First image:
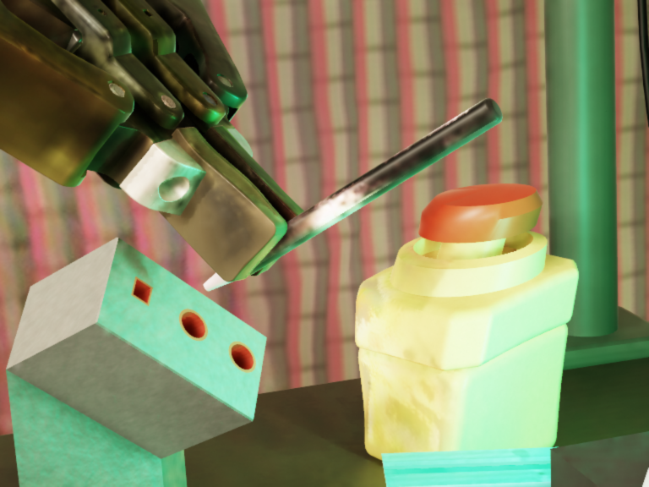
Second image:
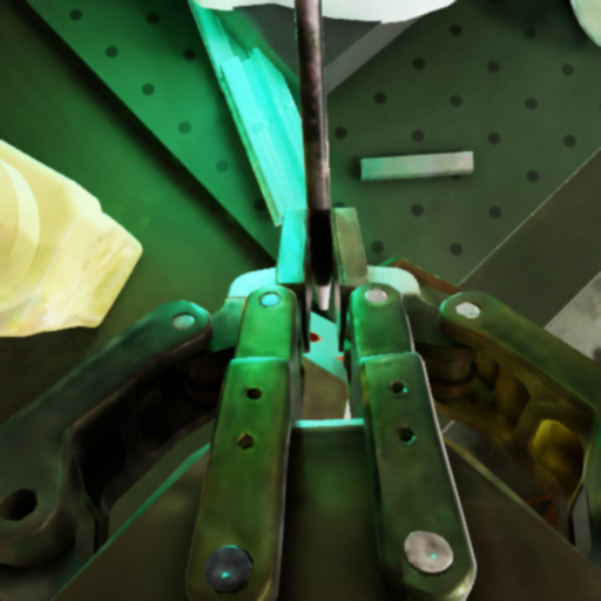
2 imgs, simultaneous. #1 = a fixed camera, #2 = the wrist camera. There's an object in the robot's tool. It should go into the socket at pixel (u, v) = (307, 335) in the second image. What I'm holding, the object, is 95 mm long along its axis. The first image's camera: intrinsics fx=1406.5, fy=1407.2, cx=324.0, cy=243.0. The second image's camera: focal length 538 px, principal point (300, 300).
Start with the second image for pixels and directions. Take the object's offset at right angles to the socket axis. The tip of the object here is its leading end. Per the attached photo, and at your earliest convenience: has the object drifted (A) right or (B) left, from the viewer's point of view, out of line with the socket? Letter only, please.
A
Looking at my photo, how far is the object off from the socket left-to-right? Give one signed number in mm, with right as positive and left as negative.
+3.7 mm
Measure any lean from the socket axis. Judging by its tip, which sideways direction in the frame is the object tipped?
Right
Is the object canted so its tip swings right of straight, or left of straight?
Right
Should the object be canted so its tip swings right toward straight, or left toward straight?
Left
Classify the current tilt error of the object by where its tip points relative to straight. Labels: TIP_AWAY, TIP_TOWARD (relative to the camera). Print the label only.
TIP_AWAY
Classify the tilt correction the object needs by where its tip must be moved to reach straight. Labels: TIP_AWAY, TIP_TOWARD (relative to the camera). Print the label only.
TIP_TOWARD
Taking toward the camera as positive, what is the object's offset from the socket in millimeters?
7.3 mm
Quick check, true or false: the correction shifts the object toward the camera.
False
